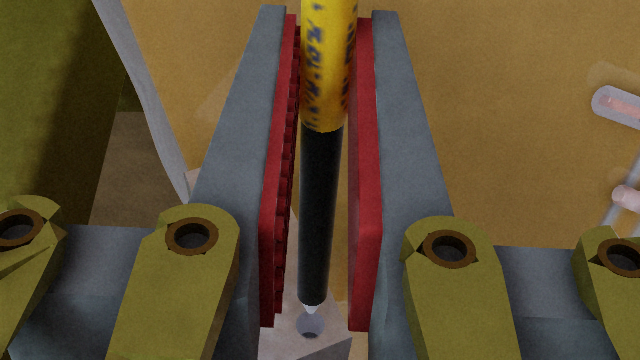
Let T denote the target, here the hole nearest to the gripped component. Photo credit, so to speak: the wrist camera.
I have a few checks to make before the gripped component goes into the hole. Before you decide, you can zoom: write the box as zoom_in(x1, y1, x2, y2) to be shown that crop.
zoom_in(260, 230, 390, 360)
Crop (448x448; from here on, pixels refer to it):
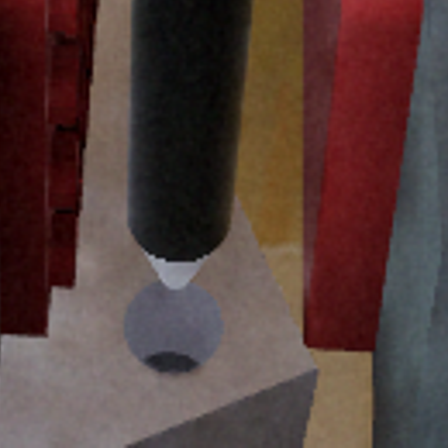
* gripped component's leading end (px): (175, 282)
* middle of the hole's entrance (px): (173, 325)
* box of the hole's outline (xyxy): [123, 278, 222, 373]
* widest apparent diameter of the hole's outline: 100 px
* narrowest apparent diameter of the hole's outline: 94 px
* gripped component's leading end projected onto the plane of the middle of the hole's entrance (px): (169, 361)

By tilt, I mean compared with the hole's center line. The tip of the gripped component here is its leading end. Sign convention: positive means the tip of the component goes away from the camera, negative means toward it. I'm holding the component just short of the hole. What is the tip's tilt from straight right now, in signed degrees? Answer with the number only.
-3.3

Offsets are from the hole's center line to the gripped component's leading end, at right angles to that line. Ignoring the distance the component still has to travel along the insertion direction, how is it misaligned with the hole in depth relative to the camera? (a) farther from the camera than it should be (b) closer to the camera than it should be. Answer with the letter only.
b
